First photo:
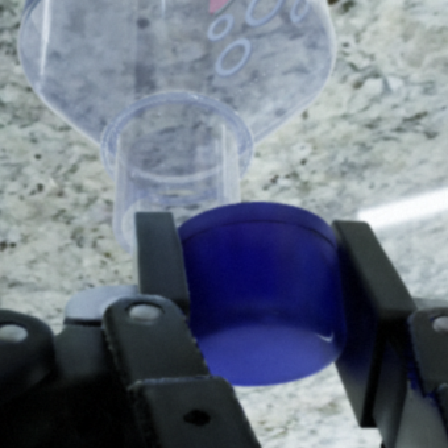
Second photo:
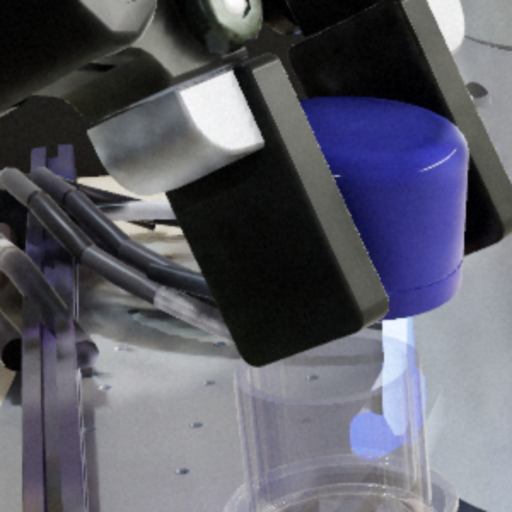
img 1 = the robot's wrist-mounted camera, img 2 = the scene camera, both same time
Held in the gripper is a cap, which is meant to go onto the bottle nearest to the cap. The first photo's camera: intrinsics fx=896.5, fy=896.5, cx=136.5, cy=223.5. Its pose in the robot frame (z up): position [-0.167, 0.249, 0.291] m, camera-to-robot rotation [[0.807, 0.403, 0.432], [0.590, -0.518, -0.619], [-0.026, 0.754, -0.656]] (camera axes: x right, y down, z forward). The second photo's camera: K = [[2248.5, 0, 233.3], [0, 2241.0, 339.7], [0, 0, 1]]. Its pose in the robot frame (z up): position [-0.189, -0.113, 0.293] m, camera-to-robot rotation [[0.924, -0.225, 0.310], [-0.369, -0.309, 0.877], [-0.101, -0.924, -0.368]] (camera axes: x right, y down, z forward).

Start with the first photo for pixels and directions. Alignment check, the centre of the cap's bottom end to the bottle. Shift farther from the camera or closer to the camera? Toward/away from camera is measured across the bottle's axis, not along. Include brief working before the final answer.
The first photo: leading end at [250, 248], bottle at [177, 227]
The second photo: leading end at [347, 276], bottle at [326, 366]
Let g be the gap along the axis, d the offset away from the first photo's camera, and s the offset to the right in the first photo
s ≈ 13.5 mm
In the first photo it looks 3.9 mm out along the axis: 0.76 g + 0.65 d - 0.03 s = 3.9
In the second photo it looks 12.2 mm out along the axis: 0.92 g - 0.17 d + 0.34 s = 12.2
Solving: g = 7.8 mm, d = -2.5 mm
Answer: Farther
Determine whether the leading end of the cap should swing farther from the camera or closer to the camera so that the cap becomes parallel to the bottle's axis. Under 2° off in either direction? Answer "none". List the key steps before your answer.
If it were straight, the cap would be seen about 51° from end-on
It's seen about 59° from end-on
Its rear end leans 59 - 51 = 8° farther from the camera, so its leading end points closer to the camera
Answer: Farther
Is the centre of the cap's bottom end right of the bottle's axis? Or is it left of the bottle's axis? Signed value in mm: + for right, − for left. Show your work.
Leading end at [250, 248], bottle at [177, 227]
Gap along the axis ≈ 7.7 mm
Pushed straight on, it lands at [247, 217]
Its miss has a component of 70.7 px right
Scale that way ≈ 5.22 px/mm
Offset = 70.7 / 5.22 = 13.5 mm
Answer: 13.5
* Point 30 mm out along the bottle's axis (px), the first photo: [178, 359]
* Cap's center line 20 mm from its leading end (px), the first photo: [257, 347]
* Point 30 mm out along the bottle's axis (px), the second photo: [306, 153]
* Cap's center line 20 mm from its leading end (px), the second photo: [354, 140]
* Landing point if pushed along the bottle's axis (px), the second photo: [352, 328]
